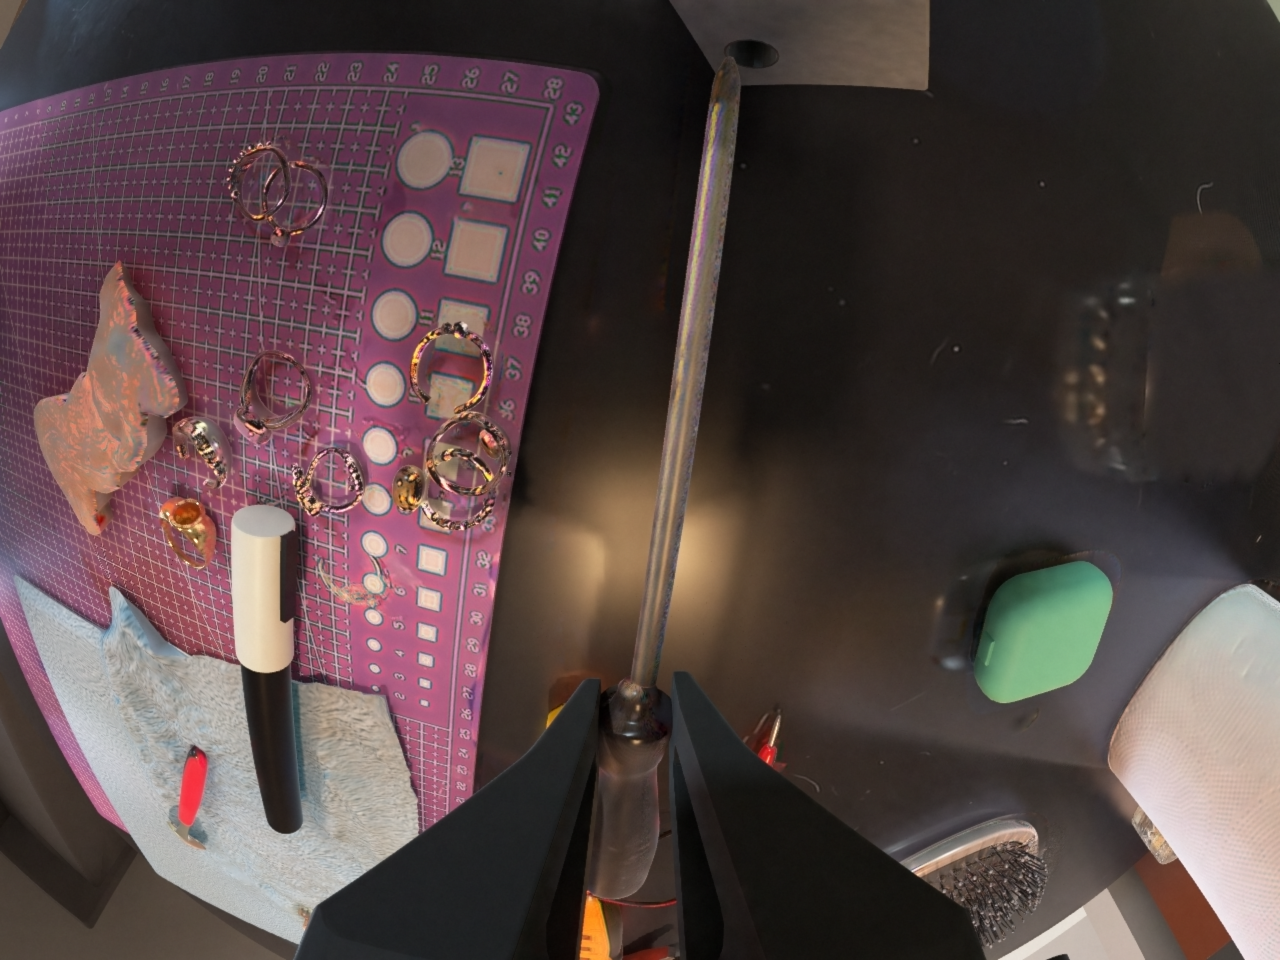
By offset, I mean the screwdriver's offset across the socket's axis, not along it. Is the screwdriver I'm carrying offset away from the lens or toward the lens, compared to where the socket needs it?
It's offset toward the lens.

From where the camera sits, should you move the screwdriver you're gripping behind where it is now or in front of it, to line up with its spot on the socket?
Behind

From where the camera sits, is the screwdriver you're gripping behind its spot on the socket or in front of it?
In front

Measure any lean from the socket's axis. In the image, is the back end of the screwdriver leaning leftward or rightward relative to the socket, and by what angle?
Leftward, 2.1°

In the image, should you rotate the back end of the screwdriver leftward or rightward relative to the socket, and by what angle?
Rightward, 2.1°

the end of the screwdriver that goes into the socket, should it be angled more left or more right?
left

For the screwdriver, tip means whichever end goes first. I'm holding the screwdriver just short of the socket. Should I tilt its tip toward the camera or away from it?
Away from the camera.

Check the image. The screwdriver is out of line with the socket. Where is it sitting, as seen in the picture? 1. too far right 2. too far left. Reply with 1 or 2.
2

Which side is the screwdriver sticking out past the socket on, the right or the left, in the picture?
left
